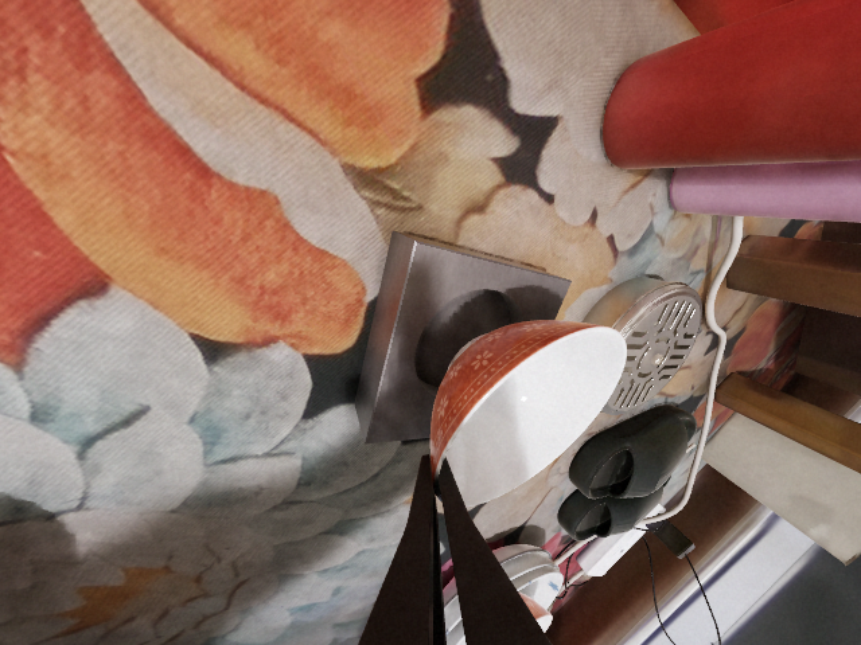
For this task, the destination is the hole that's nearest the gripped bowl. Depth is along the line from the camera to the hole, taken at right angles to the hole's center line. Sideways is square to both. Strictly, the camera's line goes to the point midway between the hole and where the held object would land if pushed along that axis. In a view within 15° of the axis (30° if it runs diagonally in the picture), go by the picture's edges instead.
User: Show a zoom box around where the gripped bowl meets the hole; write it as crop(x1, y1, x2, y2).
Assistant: crop(350, 240, 610, 500)
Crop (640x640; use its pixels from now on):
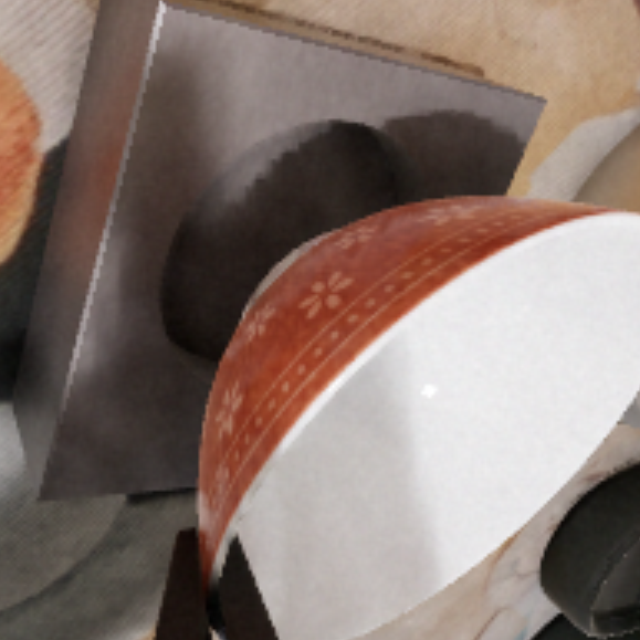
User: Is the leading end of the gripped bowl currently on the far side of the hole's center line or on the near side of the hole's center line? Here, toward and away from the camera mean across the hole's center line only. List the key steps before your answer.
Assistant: Leading end at (318, 306), hole at (304, 267)
Gap along the axis ≈ 4.6 mm
Pushed straight in, it lands at (308, 296)
Its miss has a component of 22.8 px to the far side
Scale that way ≈ 2.98 px/mm
Offset = 22.8 / 2.98 = 7.7 mm
Answer: far side
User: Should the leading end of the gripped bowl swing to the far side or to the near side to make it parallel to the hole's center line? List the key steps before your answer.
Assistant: Leading end at (318, 306)
30 mm back along its center line: (401, 394)
If it were straight, that would be at (396, 381)
The difference has a component of 14.5 px to the far side
At about 2.97 px/mm, that's 14.5 / 2.97 = 4.9 mm
Its tail end leans asin(4.9 / 30) = 9° that way, so its leading end points to the near side
Answer: far side
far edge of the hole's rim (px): (377, 337)
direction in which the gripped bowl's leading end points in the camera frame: [-0.46, -0.51, 0.73]
